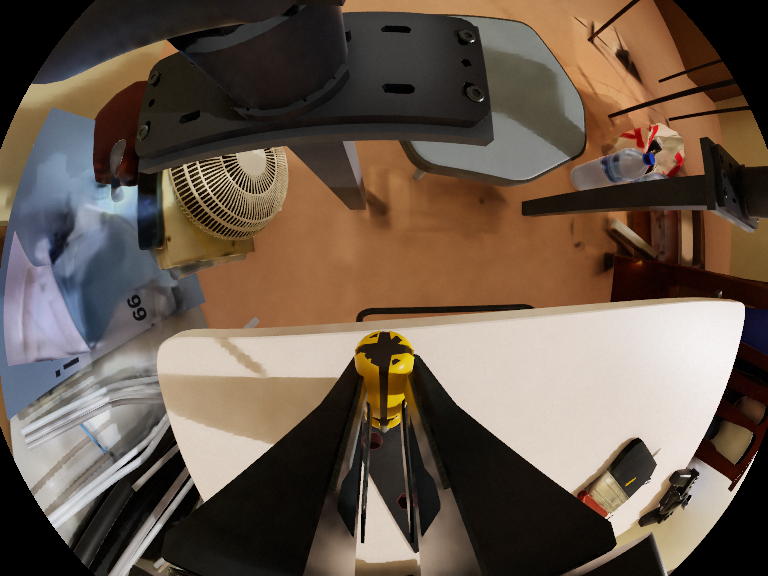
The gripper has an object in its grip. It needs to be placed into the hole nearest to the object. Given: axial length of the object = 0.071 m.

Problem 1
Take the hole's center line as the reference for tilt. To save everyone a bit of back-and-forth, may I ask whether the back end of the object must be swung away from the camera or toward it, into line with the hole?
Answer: Away

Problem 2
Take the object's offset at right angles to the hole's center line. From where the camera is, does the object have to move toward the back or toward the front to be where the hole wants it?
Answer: front

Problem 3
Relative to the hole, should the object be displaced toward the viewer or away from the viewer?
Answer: Toward the viewer

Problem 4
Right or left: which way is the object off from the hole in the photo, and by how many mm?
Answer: Right, 5.7 mm
